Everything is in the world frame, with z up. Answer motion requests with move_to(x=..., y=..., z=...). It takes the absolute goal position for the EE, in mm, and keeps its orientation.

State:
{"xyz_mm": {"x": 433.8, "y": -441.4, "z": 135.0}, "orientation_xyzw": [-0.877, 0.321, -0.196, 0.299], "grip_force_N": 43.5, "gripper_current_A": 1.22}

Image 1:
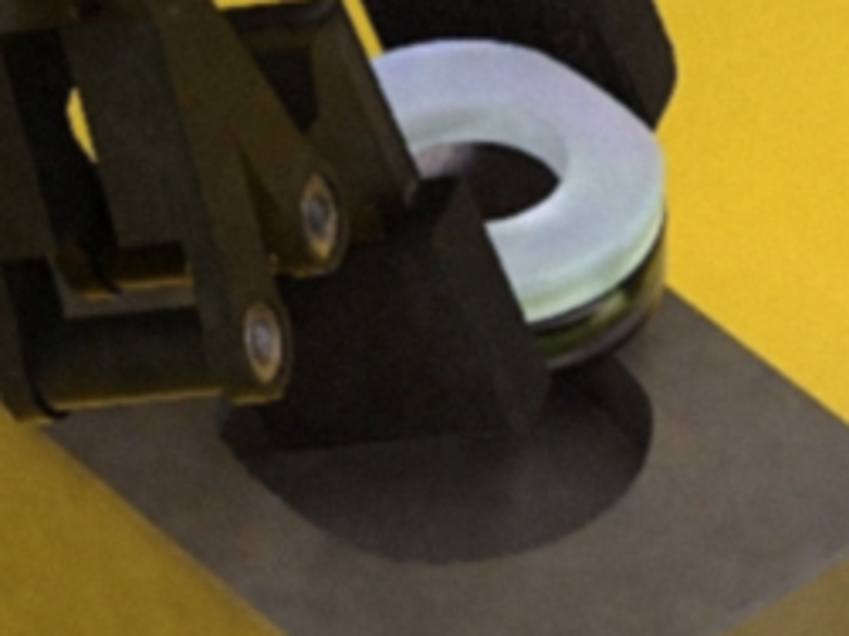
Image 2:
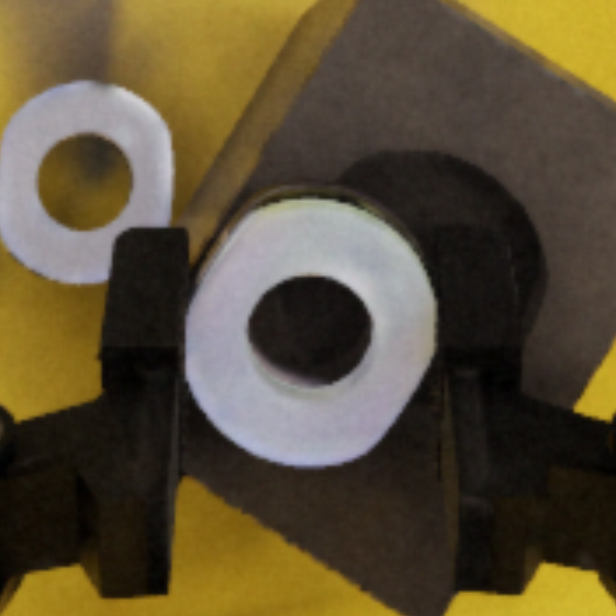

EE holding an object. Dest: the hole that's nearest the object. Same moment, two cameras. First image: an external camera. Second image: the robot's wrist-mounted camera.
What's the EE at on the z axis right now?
135.0 mm
